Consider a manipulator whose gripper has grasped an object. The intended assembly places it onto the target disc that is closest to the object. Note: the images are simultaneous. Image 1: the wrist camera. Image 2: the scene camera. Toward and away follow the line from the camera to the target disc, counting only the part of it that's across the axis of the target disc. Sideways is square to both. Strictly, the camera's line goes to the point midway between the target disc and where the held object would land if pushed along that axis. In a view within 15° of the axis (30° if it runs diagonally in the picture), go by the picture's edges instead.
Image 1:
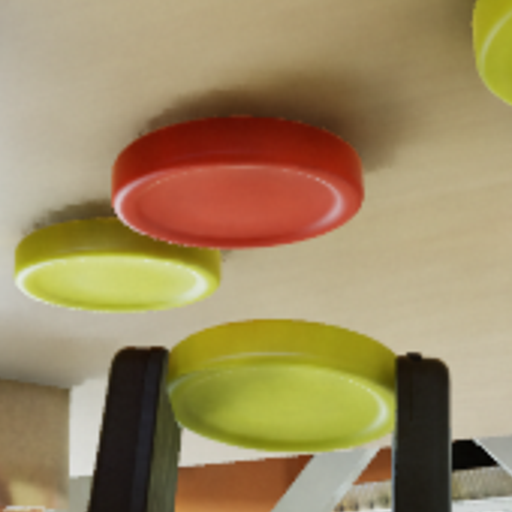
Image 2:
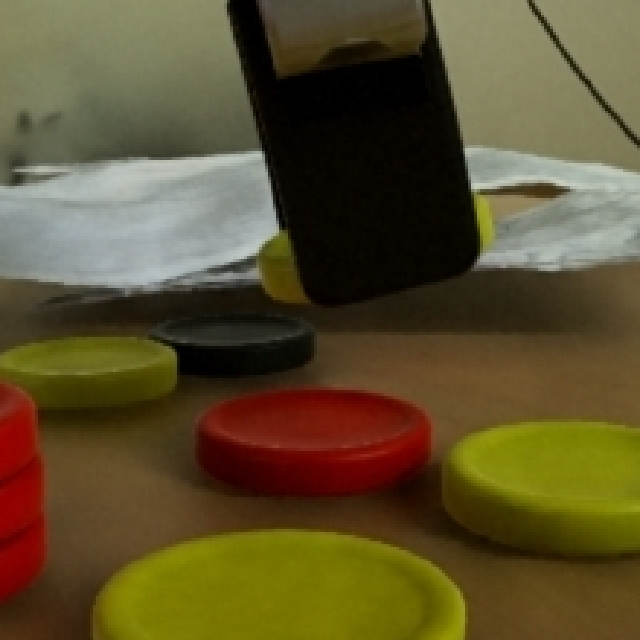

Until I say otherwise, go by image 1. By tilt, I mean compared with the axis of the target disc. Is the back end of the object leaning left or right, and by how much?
Left, 5°
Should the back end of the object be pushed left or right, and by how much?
Right, 5°
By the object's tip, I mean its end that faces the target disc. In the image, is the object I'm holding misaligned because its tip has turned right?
Yes
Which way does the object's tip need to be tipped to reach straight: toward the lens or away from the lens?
Toward the lens, by 12°.
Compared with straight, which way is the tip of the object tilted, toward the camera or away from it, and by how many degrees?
Away from the camera, 12°
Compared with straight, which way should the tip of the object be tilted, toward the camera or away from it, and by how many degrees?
Toward the camera, 12°
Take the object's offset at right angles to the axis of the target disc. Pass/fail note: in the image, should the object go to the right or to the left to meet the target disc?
To the left
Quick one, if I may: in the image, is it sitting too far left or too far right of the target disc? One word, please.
right
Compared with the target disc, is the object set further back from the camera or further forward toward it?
Further back
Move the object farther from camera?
No
